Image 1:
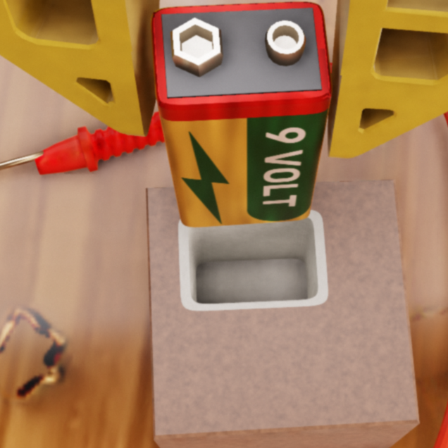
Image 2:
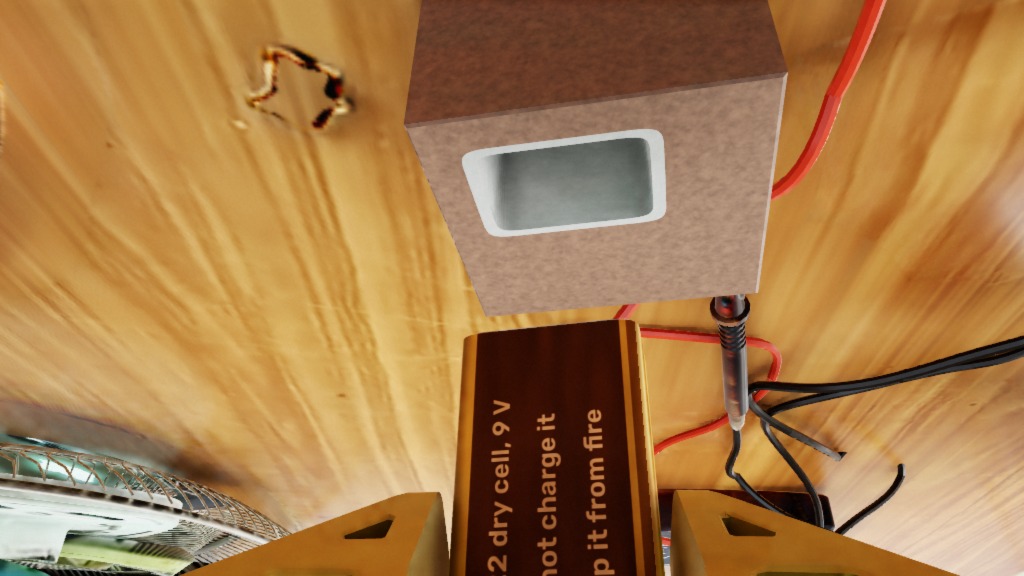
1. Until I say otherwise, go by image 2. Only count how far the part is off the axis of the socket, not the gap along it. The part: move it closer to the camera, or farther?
Farther

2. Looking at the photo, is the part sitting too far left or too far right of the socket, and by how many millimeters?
Too far left, 2.3 mm

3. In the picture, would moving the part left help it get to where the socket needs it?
No

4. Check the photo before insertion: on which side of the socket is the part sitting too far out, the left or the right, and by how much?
The left, 2.3 mm

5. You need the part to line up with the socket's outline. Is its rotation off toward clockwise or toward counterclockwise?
It's off toward counterclockwise.

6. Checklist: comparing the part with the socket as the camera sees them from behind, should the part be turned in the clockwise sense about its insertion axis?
Yes

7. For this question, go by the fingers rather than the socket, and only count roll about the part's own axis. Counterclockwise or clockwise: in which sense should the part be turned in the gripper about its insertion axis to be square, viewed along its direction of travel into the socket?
Clockwise

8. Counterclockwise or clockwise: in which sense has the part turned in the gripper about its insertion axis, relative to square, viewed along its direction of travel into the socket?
Counterclockwise
